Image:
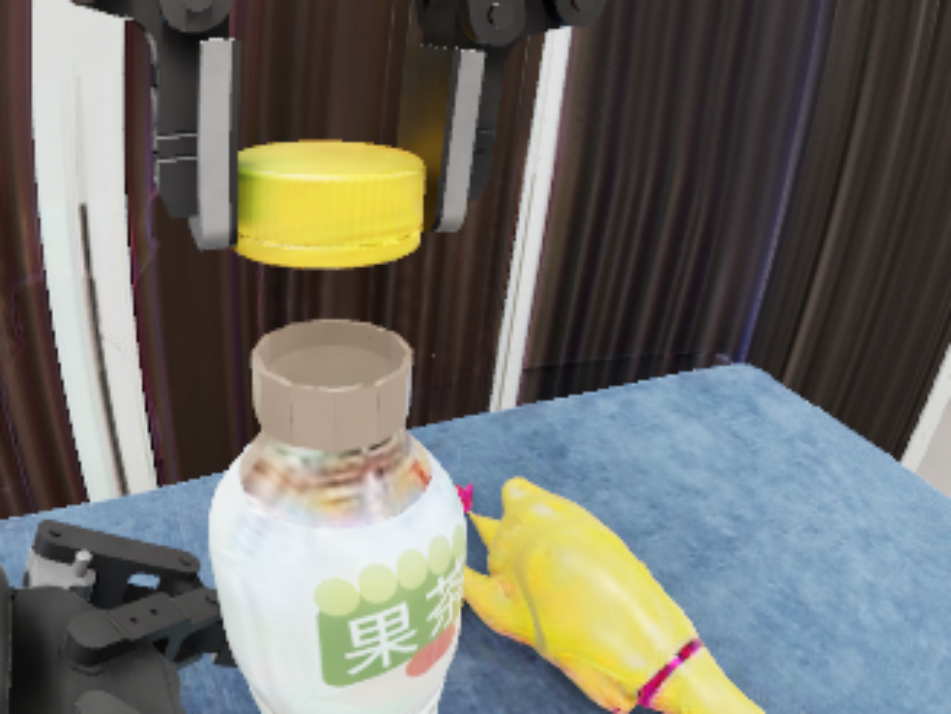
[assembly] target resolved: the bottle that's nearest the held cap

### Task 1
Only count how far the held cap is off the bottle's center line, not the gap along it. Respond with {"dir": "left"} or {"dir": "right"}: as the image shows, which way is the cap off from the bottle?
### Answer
{"dir": "left"}
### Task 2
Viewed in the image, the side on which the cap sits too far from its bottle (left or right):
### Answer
Left
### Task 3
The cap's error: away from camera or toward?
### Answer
Away from the camera.
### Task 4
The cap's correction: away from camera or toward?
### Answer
Toward the camera.
